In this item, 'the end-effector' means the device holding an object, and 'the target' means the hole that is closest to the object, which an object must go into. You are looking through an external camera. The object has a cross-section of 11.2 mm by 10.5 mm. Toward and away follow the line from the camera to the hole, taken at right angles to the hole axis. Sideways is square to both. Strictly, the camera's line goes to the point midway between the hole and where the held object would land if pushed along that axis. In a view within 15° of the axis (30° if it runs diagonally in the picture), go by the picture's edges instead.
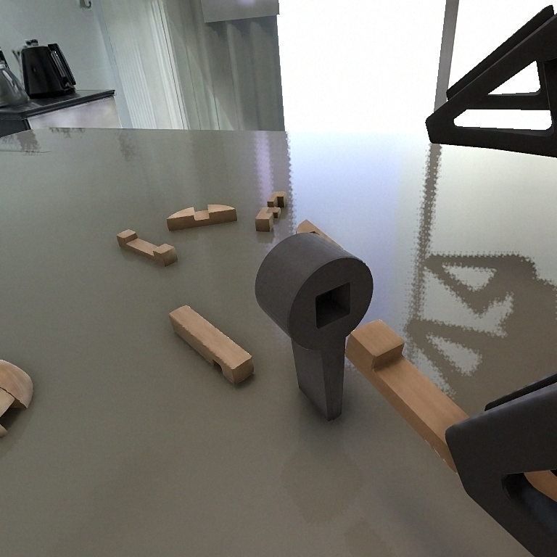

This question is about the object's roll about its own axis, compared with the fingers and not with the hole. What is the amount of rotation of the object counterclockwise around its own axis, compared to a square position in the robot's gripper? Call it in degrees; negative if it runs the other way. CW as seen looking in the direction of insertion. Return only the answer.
0

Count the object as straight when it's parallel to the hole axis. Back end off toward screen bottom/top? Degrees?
Toward screen bottom, 5°

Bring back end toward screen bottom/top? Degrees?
Toward screen top, 5°

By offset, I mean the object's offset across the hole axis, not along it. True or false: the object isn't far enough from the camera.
True

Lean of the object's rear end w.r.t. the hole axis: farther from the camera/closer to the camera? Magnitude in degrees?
6° farther

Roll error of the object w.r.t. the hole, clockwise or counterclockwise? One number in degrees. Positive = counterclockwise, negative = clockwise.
-3
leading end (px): (359, 334)
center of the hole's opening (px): (333, 305)
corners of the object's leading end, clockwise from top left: (346, 328), (377, 315), (371, 340), (342, 354)
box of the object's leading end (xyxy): [342, 315, 377, 354]
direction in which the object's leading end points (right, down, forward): [-0.52, -0.54, 0.67]
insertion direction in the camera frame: [-0.51, -0.42, 0.75]
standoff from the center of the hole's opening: 16 mm
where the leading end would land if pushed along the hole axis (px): (327, 308)
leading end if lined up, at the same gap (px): (366, 331)
